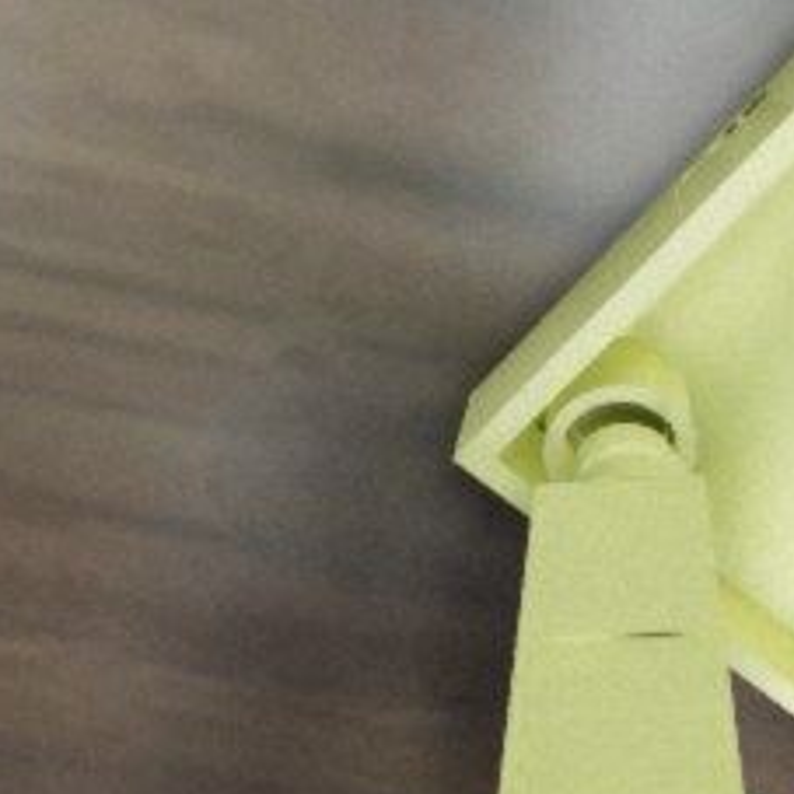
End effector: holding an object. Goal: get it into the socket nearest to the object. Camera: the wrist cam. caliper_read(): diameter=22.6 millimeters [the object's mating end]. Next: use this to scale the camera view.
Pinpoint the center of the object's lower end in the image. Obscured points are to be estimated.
(624, 462)

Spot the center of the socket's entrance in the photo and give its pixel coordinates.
(619, 454)

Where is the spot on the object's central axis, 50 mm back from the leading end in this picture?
(625, 644)

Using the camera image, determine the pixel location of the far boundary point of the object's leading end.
(625, 502)

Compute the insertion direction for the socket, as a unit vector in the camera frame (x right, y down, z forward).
[0.03, -0.49, 0.87]

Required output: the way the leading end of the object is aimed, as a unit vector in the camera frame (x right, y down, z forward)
[0.04, -0.57, 0.82]

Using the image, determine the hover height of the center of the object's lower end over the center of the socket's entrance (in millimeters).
4 mm

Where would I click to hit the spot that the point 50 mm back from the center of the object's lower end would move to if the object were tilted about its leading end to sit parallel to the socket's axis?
(629, 622)

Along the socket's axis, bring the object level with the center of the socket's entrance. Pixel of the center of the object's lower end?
(624, 453)

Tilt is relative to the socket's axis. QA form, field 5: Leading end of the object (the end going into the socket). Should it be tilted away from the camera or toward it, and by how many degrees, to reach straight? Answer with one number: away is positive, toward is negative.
5.5°

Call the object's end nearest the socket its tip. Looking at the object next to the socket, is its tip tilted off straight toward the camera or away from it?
Its tip is tilted off toward the camera.

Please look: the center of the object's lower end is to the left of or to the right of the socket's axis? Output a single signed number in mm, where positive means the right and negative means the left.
+1

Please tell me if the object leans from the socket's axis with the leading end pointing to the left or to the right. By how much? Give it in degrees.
right, 0.8 degrees

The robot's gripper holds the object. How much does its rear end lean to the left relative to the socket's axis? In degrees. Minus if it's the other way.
+0.8

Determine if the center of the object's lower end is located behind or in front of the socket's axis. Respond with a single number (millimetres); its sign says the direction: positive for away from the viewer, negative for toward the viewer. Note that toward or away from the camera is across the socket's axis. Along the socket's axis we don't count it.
0
